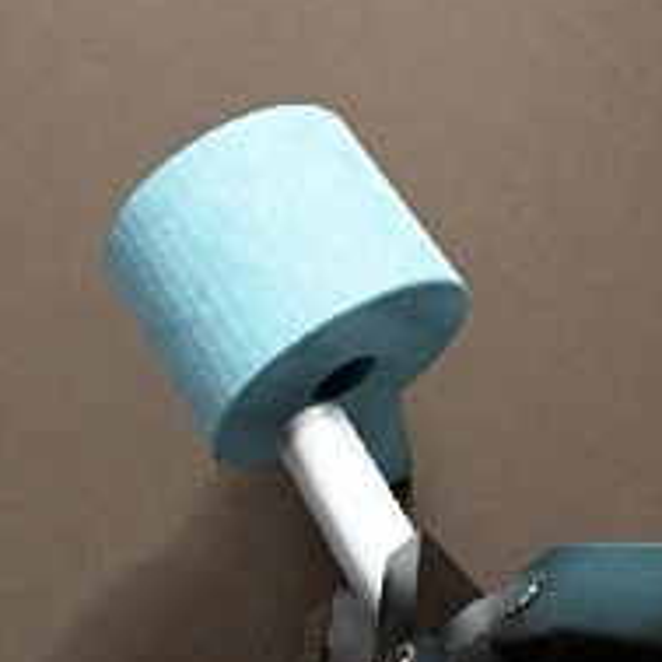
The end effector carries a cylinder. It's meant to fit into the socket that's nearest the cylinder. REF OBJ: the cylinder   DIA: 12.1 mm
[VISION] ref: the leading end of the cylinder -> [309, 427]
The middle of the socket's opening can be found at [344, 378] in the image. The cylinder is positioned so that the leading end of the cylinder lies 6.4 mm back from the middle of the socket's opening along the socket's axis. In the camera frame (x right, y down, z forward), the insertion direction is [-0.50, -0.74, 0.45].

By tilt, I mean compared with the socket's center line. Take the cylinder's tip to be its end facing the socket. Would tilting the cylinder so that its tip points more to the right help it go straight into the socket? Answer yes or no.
no

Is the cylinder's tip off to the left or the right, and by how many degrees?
The right, 3°

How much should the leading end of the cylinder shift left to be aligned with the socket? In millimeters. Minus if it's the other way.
-9.3

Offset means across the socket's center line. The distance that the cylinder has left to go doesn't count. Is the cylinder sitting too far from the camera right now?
No

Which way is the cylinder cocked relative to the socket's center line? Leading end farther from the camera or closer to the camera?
farther

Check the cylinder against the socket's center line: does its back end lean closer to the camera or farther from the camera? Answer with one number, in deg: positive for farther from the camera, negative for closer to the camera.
-11

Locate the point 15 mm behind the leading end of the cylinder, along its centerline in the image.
[351, 501]

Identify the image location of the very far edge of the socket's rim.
[350, 389]

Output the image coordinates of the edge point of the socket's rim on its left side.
[312, 399]

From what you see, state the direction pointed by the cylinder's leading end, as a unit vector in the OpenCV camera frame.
[-0.40, -0.68, 0.62]

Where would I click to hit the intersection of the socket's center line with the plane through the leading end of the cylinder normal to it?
[364, 409]

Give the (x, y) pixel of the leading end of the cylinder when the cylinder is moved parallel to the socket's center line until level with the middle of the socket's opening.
[288, 396]
